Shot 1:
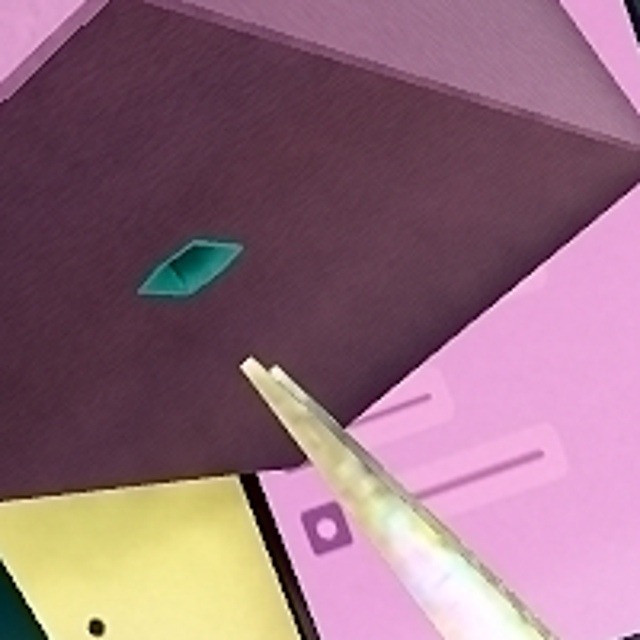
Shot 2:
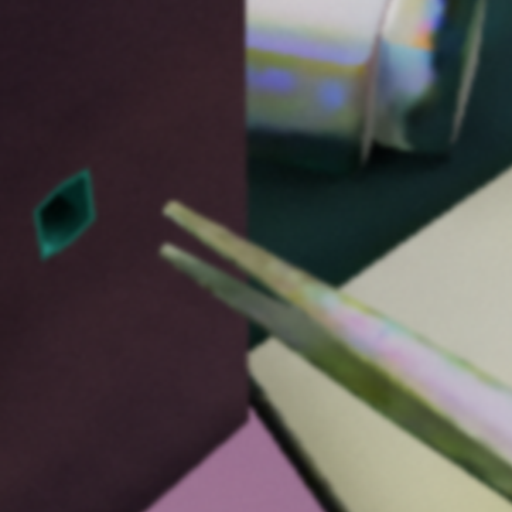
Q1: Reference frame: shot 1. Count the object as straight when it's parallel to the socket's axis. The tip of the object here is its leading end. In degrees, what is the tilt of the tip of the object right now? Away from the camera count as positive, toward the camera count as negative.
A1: +2°
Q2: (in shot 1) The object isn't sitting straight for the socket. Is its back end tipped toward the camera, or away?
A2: Toward
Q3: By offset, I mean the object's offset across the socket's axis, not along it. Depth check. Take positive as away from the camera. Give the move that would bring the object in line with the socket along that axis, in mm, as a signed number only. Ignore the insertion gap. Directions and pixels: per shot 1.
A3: +6.3
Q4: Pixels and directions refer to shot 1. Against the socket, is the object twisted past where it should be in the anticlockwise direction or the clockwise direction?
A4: clockwise
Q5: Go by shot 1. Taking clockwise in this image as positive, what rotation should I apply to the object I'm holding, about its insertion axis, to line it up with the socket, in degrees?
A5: -12°
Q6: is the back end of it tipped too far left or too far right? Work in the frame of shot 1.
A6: right
